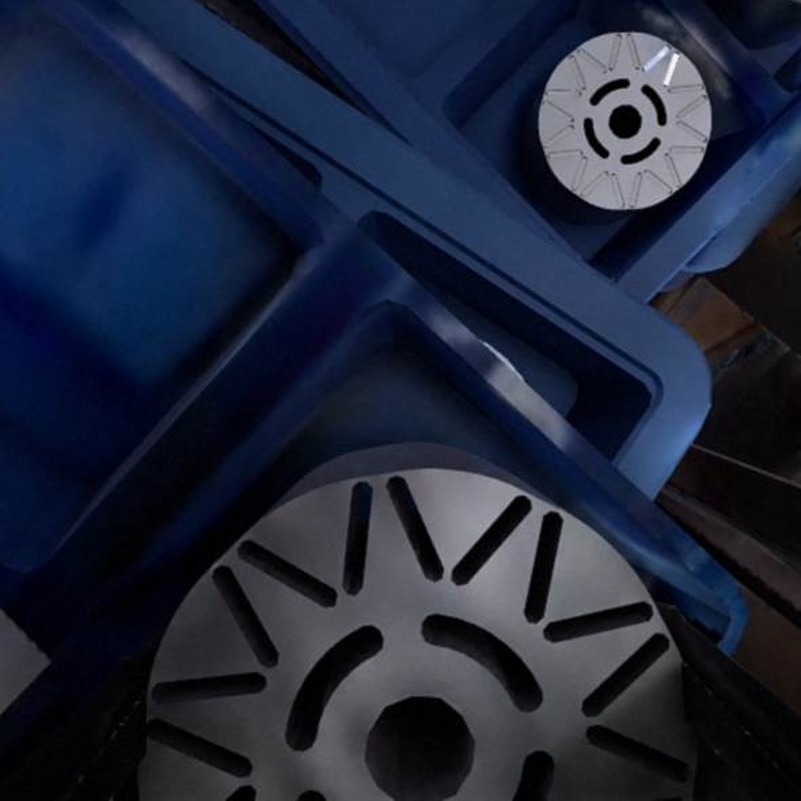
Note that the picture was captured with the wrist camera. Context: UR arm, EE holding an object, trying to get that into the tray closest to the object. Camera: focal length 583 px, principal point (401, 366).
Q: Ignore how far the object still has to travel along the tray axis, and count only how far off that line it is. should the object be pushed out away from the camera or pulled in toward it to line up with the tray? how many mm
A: pushed out away from the camera, 4 mm
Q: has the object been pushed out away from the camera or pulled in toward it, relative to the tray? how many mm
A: pulled in toward the camera, 4 mm
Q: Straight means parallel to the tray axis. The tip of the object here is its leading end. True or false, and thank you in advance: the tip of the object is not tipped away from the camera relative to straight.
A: False
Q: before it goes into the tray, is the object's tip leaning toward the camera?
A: no
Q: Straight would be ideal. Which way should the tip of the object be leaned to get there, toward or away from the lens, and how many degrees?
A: Toward the lens, 6°
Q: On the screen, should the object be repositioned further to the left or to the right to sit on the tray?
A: It should be repositioned further to the right.
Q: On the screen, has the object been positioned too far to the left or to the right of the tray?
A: It has been positioned too far to the left.
